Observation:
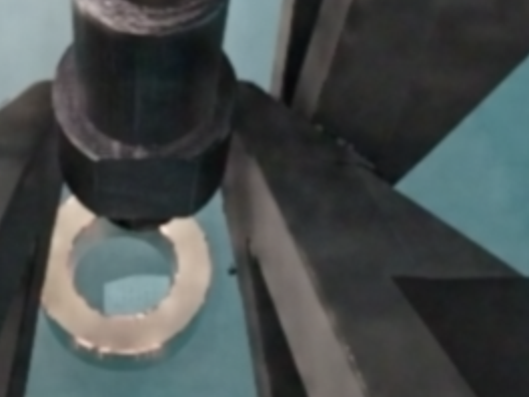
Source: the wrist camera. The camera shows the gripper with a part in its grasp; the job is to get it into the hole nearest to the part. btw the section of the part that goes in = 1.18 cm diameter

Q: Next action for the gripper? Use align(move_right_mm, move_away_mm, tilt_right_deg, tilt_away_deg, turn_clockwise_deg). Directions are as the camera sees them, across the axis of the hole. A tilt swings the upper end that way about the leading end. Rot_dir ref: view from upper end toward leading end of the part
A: align(-2.2, -2.2, -1, -2, 0)

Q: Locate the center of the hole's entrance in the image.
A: (122, 263)

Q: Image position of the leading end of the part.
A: (138, 192)

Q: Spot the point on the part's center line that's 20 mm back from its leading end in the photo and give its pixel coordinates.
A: (142, 115)

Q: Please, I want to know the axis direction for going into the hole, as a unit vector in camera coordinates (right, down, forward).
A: [0.04, 0.53, 0.84]

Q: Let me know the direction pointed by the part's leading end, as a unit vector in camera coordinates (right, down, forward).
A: [0.02, 0.57, 0.82]

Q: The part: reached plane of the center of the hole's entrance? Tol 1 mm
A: No

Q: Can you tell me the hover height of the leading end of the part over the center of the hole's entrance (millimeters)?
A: 20.5

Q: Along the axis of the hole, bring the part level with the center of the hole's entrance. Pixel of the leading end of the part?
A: (137, 248)

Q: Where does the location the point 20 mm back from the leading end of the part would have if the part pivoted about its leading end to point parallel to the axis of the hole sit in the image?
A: (139, 122)
